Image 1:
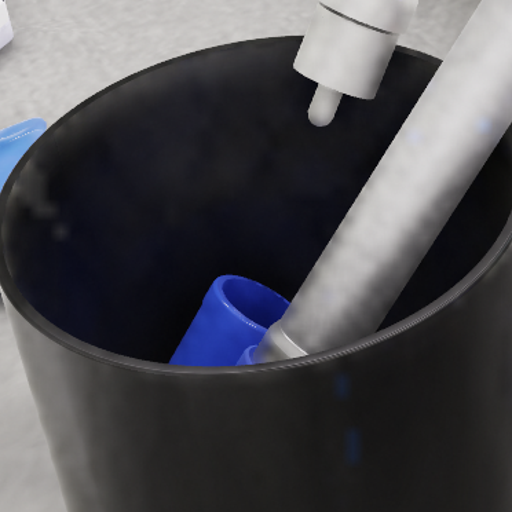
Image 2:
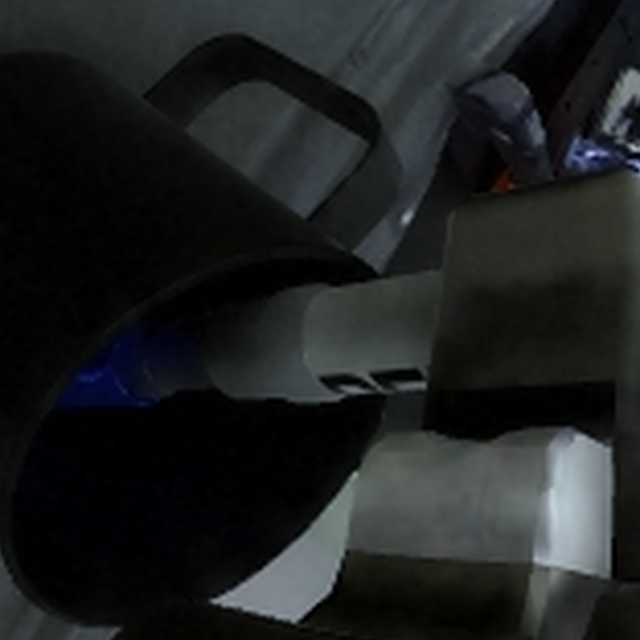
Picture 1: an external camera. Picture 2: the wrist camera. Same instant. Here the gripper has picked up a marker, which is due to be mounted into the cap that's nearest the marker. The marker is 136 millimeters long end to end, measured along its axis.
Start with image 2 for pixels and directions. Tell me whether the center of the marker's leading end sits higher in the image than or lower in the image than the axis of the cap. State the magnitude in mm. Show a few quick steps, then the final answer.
Leading end at (204, 353), cap at (85, 330)
Gap along the axis ≈ 31.5 mm
Pushed straight in, it lands at (64, 360)
Its miss has a component of 29.3 px down in the image
Scale that way ≈ 5.8 px/mm
Offset = 29.3 / 5.8 = 5.1 mm
=> 5.1 mm lower
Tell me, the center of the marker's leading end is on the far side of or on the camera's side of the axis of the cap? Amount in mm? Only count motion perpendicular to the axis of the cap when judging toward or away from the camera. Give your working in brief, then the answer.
Image 2: leading end at (204, 353), cap at (85, 330)
Image 1: leading end at (316, 125), cap at (262, 306)
Let g be the gap along the axis, d the offset away from image 2's camera, and s the offset downward in image 2
s ≈ 5.1 mm
In image 2 it looks 17.4 mm out along the axis: 0.69 g + 0.72 d - 0.02 s = 17.4
In image 1 it looks 28.8 mm out along the axis: 0.93 g - 0.21 d - 0.31 s = 28.8
Solving: g = 31.4 mm, d = -5.8 mm
=> 5.8 mm to the camera's side
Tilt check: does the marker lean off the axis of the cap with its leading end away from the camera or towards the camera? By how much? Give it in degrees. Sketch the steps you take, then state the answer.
If it were straight, the marker would be seen about 52° from end-on
It's seen about 41° from end-on
Its back end leans 52 - 41 = 11° towards the camera, so its leading end points away from the camera
=> 11° away
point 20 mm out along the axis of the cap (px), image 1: (322, 207)
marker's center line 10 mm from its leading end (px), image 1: (339, 67)
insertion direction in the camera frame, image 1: [-0.48, 0.78, 0.40]
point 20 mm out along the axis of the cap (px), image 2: (167, 323)
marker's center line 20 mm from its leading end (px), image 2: (303, 344)
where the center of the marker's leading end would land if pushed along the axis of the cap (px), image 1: (221, 284)
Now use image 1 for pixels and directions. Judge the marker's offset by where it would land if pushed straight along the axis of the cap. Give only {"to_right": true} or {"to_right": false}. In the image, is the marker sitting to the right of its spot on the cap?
{"to_right": false}
